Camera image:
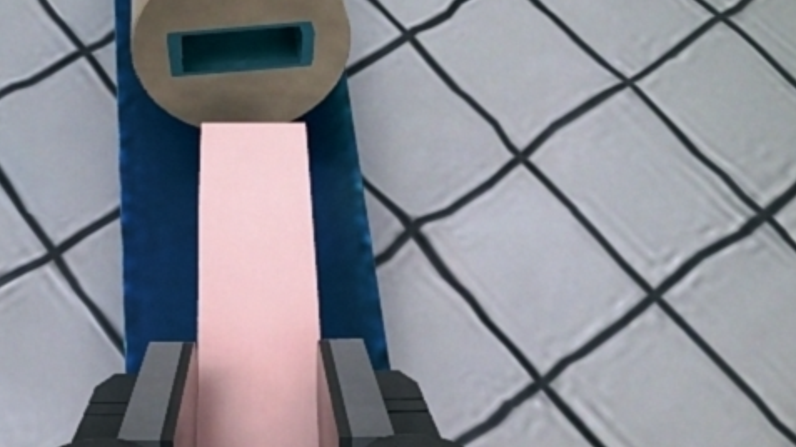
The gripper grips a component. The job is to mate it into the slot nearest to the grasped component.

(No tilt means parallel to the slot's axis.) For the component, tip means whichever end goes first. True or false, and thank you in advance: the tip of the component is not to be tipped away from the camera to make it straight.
False
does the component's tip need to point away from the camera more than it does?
yes
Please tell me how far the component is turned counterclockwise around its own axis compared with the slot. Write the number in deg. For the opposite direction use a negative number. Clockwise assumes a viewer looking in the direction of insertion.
-0.6
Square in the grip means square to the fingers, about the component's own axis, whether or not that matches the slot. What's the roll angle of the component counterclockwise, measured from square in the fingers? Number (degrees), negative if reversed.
0.6
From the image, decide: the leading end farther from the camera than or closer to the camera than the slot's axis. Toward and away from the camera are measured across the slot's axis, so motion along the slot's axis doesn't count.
farther
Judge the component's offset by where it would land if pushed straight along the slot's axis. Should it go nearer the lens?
Yes
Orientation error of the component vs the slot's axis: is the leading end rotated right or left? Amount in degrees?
right, 5.3°
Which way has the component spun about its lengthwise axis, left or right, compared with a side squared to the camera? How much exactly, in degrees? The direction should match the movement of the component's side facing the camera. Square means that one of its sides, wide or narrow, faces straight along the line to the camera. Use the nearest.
left, 0.7°
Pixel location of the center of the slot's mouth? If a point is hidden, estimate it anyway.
[241, 49]
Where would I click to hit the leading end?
[254, 127]
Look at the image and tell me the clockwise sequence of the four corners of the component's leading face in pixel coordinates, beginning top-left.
[201, 122], [306, 120], [305, 132], [202, 133]
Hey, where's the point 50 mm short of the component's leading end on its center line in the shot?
[257, 391]
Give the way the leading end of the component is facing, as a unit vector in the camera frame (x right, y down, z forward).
[-0.01, -0.86, 0.51]
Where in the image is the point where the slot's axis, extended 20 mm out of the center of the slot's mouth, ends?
[249, 113]
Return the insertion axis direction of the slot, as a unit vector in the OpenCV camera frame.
[-0.08, -0.68, 0.73]
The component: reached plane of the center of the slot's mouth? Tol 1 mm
no
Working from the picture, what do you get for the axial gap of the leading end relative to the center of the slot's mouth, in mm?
21.3 mm
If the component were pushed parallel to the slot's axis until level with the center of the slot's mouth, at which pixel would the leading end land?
[245, 58]
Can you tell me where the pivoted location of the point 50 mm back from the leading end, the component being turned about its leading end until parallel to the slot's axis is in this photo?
[280, 344]
